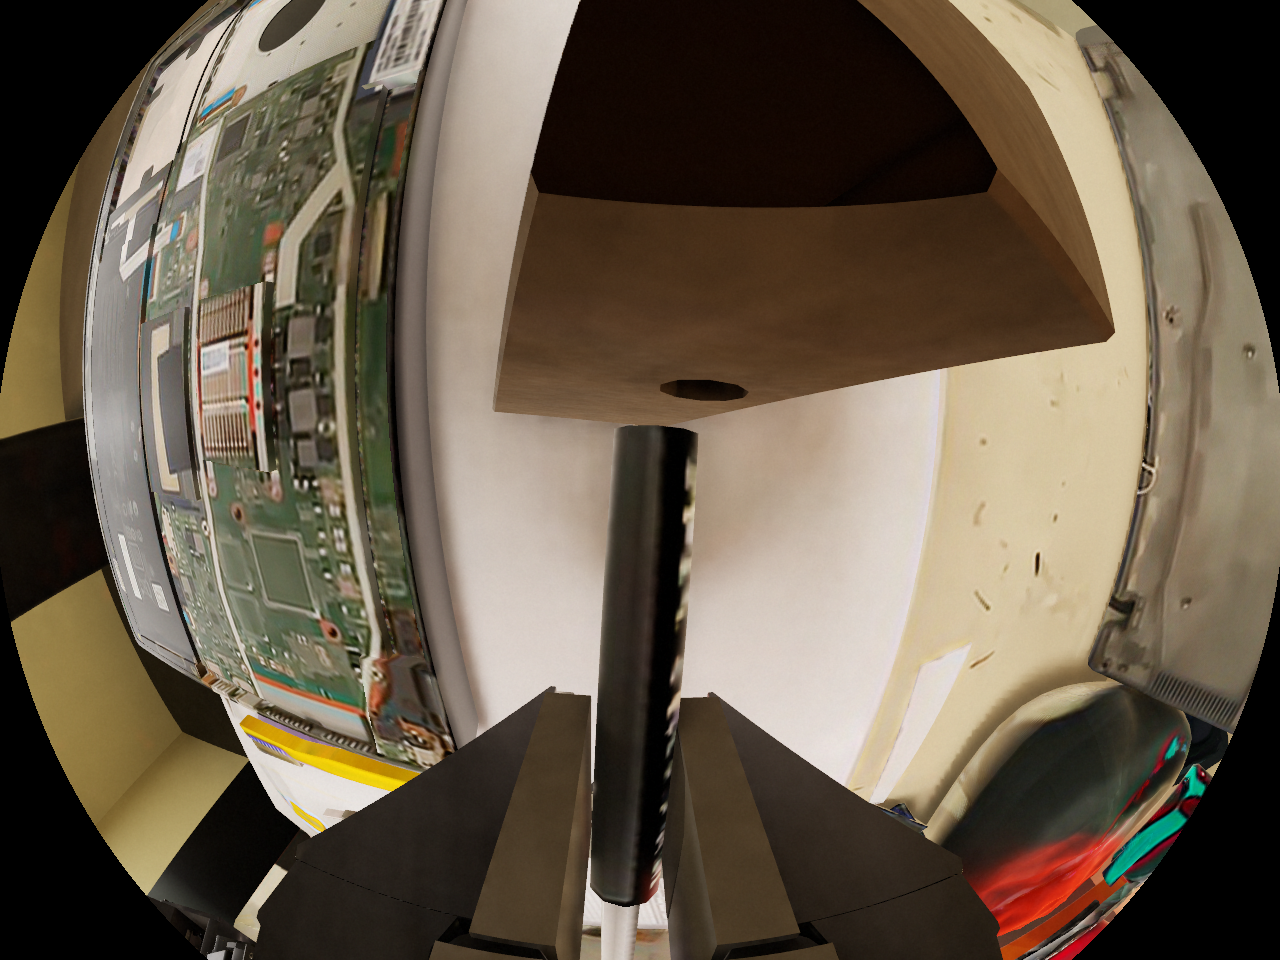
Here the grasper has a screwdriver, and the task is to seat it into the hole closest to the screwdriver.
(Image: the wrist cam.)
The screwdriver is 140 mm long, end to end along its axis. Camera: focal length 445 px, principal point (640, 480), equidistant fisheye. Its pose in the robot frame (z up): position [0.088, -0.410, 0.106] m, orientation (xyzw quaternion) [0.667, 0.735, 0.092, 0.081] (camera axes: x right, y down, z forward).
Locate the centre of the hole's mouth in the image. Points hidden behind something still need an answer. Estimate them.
(704, 391)

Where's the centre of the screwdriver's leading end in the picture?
(657, 430)

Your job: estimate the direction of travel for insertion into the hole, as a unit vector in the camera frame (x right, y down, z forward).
[0.06, -1.00, 0.00]

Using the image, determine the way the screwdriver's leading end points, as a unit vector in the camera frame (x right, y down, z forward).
[0.06, -1.00, -0.02]

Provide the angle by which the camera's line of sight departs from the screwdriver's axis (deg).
84 degrees

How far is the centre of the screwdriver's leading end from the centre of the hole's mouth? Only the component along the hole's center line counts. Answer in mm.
4.9 mm

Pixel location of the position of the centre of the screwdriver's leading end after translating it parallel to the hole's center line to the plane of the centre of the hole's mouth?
(660, 388)

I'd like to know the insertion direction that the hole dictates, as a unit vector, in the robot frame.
[-0.97, -0.03, -0.24]

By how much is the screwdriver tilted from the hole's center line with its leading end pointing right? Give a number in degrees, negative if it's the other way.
0

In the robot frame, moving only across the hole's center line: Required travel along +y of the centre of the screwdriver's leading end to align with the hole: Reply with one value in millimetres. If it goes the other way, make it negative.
5.1

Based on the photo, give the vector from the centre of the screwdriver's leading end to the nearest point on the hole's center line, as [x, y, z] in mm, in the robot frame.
[-0.2, 5.1, 0.1]

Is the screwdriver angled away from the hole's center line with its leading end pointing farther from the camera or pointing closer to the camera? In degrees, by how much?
closer, 1 degree
